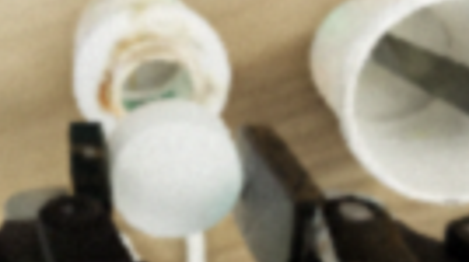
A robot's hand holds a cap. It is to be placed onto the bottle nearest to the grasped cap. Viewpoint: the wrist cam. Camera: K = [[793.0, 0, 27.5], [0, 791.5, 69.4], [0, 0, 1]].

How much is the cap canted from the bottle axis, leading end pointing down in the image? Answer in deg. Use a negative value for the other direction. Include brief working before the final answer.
Leading end at (168, 156)
10 mm back along its center line: (175, 180)
If it were straight, that would be at (173, 171)
The difference has a component of 8.9 px down in the image
At about 4.77 px/mm, that's 8.9 / 4.77 = 1.9 mm
Its tail end leans asin(1.9 / 10) = 11° that way, so its leading end points up in the image
Answer: -11

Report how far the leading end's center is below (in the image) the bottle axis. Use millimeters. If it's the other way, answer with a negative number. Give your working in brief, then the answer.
Leading end at (168, 156), bottle at (159, 97)
Gap along the axis ≈ 29.4 mm
Pushed straight on, it lands at (156, 120)
Its miss has a component of 23.1 px down in the image
Scale that way ≈ 3.92 px/mm
Offset = 23.1 / 3.92 = 5.9 mm
Answer: 5.9
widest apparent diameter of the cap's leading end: 130 px
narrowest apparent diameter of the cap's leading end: 112 px
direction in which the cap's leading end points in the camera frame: [0.02, -0.38, 0.93]
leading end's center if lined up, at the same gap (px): (171, 129)
